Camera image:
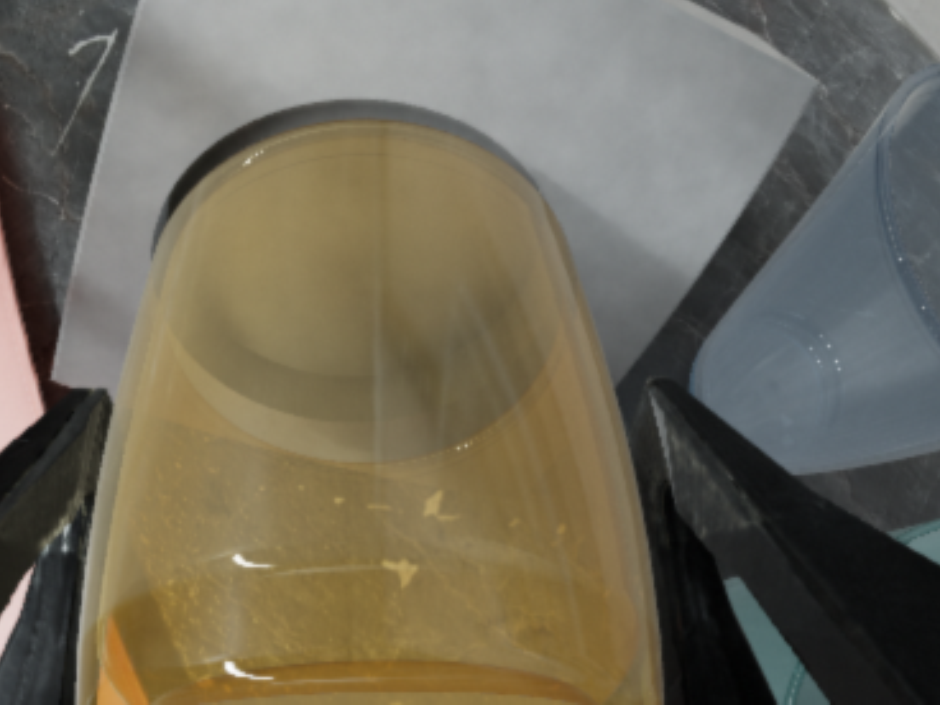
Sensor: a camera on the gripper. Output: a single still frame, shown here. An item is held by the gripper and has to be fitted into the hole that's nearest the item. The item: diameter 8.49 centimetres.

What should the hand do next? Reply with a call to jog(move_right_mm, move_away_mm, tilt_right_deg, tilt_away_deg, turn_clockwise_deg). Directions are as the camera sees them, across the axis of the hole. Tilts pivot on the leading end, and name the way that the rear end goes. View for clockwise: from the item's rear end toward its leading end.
jog(-1.4, -0.2, 0, 7, 0)
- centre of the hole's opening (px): x=355, y=288
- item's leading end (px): x=362, y=320
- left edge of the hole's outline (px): x=153, y=286
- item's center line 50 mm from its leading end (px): x=367, y=514
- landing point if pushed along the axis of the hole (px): x=362, y=288
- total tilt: 6.7°
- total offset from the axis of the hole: 1.4 mm
